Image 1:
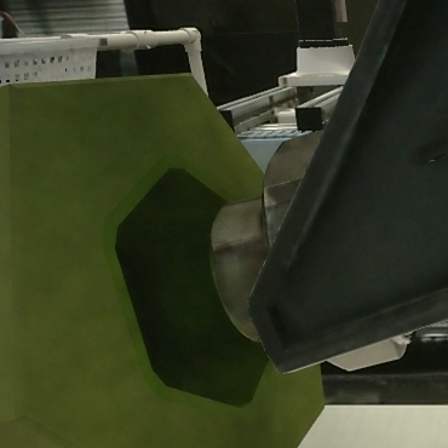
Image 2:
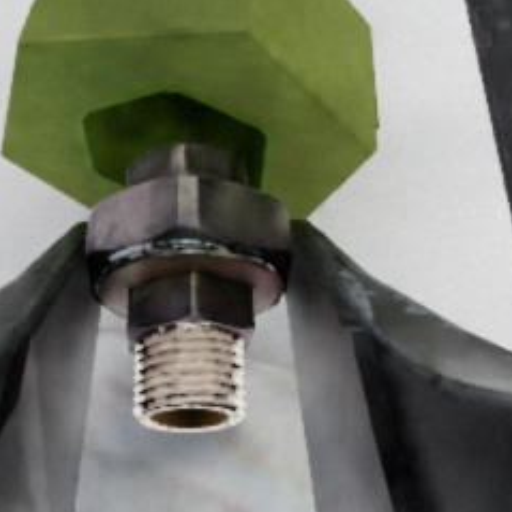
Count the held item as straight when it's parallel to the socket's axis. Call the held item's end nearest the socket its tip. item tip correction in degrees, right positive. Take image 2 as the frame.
8
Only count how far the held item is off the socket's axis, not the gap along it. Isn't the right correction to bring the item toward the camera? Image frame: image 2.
No
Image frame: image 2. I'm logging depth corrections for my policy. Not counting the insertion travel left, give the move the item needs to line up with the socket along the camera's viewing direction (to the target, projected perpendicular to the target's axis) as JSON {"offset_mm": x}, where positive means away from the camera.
{"offset_mm": 0.9}
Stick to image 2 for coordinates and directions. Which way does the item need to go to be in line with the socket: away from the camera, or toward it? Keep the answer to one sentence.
It needs to go away from the camera.
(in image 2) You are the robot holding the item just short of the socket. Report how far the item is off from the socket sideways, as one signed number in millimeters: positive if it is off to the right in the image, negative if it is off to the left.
+3.7 mm
